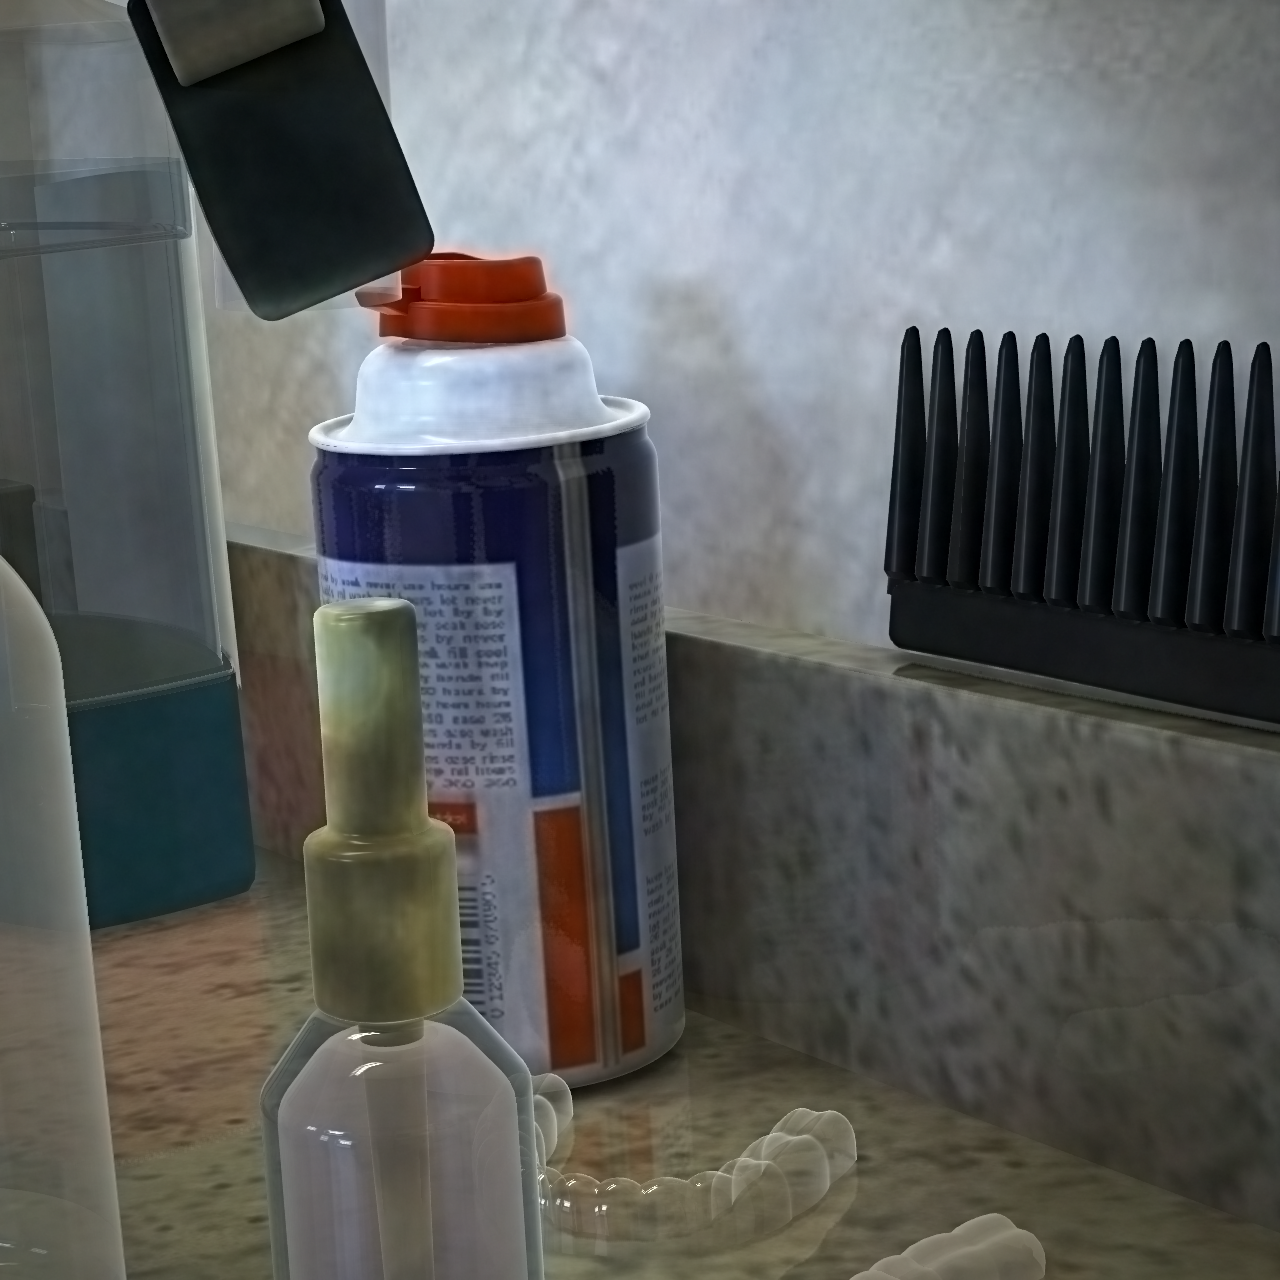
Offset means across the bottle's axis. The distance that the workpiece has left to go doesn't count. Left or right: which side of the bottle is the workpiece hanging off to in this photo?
left
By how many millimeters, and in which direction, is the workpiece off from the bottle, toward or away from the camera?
2.5 mm toward the camera
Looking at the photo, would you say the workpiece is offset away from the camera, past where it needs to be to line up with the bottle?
No
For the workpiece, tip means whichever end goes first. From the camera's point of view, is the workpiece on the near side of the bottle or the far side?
The near side.
